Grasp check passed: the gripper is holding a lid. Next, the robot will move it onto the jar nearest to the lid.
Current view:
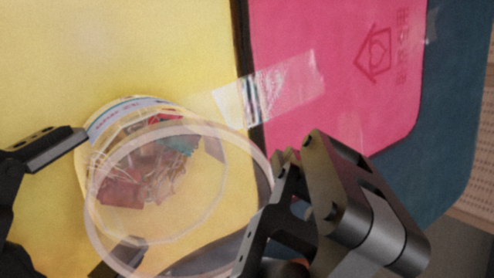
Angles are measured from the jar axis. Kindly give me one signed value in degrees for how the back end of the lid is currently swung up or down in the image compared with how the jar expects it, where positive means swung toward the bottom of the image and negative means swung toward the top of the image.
+4°
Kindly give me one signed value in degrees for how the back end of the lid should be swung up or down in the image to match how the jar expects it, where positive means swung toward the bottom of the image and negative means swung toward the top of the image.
-4°
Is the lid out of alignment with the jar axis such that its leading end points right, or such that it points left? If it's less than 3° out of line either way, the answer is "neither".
right
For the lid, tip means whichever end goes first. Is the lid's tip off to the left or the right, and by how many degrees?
The right, 21°
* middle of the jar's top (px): [166, 180]
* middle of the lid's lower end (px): [188, 205]
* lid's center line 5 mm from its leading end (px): [188, 210]
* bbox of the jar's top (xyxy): [88, 111, 227, 245]
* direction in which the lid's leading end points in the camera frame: [-0.21, -0.36, 0.91]
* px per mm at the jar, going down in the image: 1.4
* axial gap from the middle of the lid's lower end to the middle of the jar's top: 0.0372 m
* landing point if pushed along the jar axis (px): [165, 180]
